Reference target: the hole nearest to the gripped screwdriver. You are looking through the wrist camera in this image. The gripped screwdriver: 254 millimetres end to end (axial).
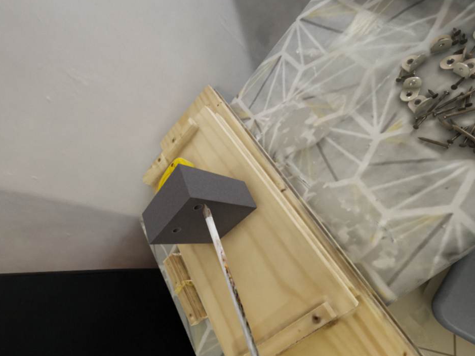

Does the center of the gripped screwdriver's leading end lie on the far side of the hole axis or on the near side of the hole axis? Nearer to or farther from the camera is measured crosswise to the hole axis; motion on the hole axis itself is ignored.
near side

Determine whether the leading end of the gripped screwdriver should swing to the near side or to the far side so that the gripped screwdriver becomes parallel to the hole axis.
near side

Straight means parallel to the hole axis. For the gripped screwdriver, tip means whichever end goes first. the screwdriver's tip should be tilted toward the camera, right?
yes

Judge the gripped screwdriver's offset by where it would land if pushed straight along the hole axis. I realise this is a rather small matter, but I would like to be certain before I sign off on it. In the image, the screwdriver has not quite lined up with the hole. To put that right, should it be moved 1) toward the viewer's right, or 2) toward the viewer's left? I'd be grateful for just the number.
2

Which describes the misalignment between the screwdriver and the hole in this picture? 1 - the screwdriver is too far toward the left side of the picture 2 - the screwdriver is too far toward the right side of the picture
2

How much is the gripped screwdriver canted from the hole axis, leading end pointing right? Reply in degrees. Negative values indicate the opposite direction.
0.6

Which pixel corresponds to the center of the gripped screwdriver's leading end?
[204, 204]

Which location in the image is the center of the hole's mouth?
[197, 207]

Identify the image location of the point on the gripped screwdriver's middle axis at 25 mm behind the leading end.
[214, 232]

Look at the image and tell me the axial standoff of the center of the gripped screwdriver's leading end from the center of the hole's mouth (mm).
4.7 mm
